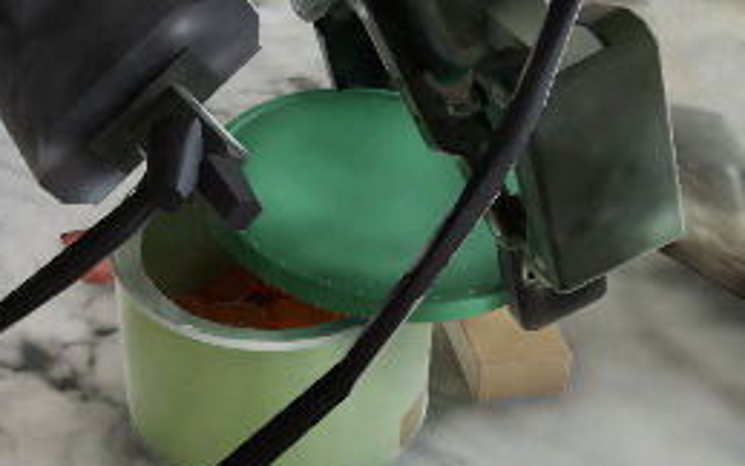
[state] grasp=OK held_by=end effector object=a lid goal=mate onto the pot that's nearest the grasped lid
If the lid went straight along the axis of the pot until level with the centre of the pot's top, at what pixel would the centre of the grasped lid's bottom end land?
(372, 233)
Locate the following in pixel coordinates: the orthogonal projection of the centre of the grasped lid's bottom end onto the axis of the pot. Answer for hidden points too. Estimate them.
(270, 204)
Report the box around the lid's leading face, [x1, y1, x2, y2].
[201, 104, 555, 324]
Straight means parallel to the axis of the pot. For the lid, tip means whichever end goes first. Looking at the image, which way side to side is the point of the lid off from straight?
Left
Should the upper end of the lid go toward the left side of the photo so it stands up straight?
Yes
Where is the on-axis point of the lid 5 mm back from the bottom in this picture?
(378, 190)
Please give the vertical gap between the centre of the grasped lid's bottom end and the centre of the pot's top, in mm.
9.5
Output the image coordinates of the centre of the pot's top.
(271, 231)
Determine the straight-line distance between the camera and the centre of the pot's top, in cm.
42.4 cm
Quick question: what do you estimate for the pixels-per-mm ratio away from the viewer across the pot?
2.4
